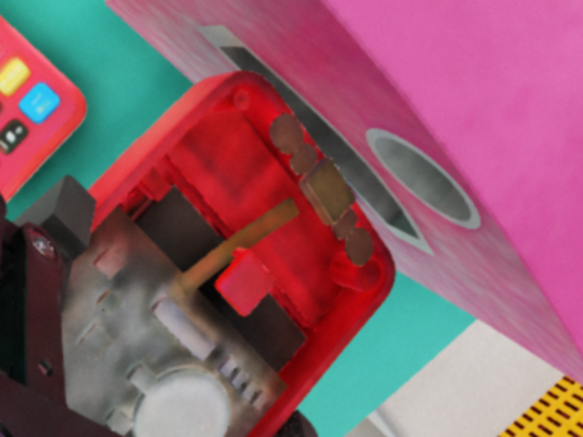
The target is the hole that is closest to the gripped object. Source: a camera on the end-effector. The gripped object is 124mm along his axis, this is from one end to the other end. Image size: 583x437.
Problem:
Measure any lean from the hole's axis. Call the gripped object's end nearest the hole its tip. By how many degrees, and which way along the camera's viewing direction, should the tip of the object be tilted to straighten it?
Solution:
14° toward the camera
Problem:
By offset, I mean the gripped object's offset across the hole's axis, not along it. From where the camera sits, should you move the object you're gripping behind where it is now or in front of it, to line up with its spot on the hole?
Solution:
Behind
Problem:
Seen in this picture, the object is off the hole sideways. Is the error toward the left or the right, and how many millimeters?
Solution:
Toward the right, 1.9 mm
